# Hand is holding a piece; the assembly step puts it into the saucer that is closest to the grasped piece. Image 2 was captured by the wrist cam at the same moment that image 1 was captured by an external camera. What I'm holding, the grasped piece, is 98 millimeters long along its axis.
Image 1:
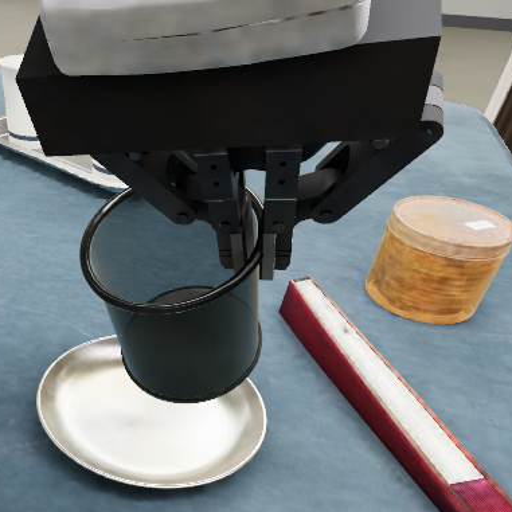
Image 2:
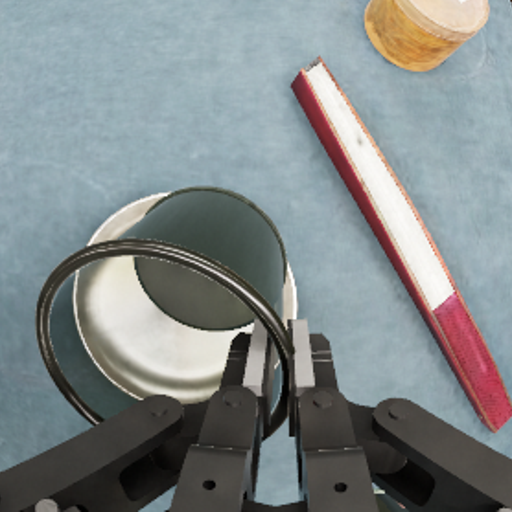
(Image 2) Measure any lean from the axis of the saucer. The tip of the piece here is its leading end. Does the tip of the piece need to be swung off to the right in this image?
No.

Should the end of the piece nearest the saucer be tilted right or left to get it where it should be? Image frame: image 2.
left

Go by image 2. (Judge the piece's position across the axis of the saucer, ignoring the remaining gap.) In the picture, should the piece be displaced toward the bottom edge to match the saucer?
Yes

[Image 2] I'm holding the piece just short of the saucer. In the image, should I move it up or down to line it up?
down

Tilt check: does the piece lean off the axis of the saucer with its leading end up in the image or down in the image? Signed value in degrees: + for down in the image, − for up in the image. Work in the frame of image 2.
-22.8

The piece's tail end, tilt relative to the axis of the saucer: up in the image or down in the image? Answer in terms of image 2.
Down
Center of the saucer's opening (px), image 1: (149, 400)
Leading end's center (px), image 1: (189, 343)
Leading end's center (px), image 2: (208, 261)
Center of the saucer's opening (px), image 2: (182, 305)
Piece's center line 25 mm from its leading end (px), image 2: (197, 281)
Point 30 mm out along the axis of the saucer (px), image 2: (178, 310)
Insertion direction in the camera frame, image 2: [-0.18, 0.26, 0.95]
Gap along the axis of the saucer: 28.6 mm
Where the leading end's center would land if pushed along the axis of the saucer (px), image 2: (208, 262)
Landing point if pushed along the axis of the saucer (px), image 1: (182, 379)

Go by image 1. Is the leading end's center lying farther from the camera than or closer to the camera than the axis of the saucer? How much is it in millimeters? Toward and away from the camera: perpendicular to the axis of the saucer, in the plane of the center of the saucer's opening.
25.7 mm farther

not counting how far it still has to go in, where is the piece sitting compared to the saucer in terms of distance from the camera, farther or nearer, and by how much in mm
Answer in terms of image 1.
farther, 25.7 mm
